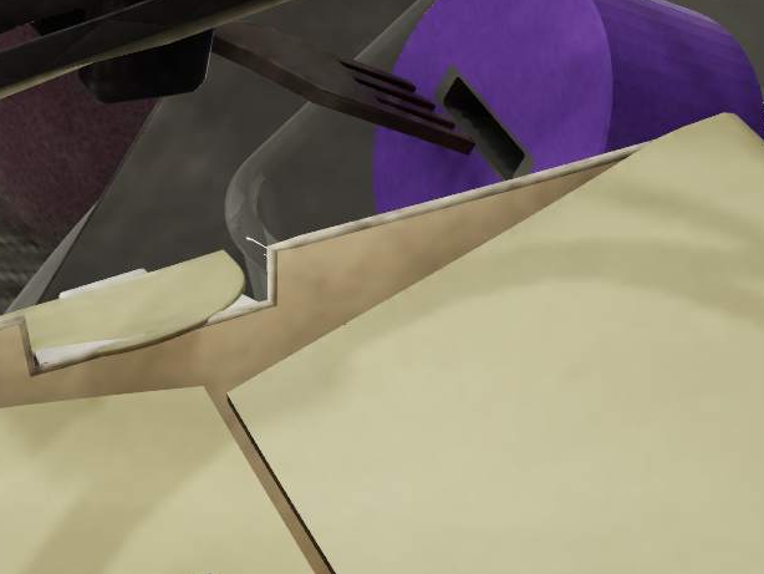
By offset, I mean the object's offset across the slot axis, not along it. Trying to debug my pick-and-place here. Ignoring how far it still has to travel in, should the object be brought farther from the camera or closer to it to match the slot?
Closer
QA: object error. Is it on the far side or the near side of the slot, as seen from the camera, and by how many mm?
Far side, 8.2 mm
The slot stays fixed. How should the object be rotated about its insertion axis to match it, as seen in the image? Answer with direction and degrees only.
clockwise 3 degrees
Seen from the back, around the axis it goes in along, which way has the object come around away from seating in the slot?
Counterclockwise
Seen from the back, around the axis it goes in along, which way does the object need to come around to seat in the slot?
Clockwise
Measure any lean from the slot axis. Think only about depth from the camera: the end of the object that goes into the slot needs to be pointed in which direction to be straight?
Toward the camera
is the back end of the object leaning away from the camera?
no
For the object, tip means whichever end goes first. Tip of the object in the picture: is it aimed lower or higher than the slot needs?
lower
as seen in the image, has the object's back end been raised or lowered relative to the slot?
it's been raised.
